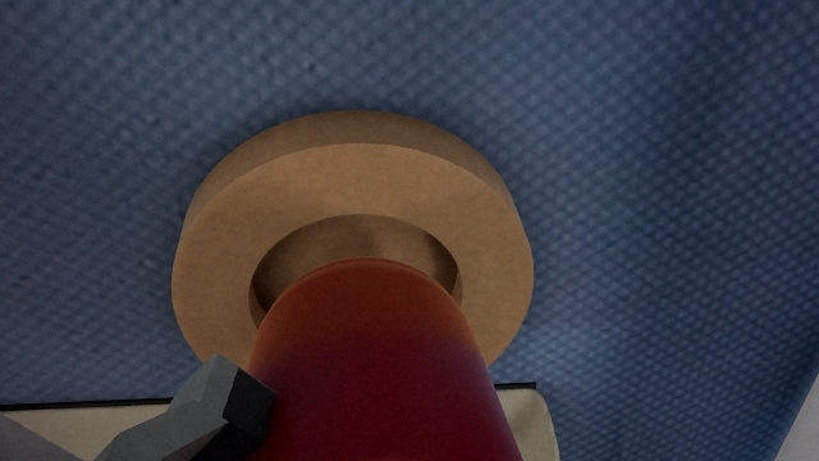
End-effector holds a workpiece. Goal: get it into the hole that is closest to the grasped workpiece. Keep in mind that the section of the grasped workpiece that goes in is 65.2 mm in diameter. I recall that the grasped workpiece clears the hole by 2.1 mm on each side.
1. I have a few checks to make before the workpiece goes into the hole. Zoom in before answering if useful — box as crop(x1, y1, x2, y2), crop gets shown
crop(170, 101, 530, 461)
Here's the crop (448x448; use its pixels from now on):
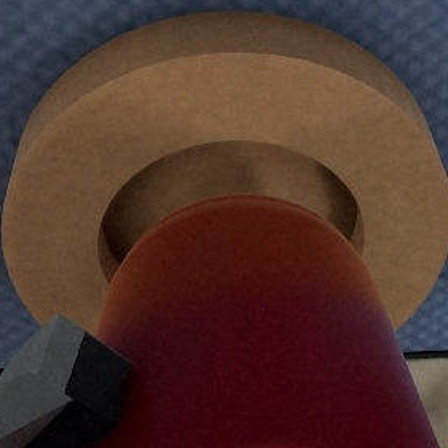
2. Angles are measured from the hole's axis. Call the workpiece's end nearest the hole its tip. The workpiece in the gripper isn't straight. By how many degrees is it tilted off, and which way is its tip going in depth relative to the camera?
15°, tip away from the camera
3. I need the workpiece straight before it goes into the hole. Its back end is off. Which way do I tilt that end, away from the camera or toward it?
Away from the camera.
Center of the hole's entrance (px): (233, 249)
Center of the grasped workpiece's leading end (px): (241, 305)
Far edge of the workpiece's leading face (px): (248, 409)
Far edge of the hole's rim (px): (239, 340)
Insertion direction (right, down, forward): [-0.10, -0.59, 0.80]
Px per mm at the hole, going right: 3.8
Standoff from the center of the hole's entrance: 20.8 mm
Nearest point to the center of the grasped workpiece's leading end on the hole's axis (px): (236, 306)
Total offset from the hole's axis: 1.1 mm
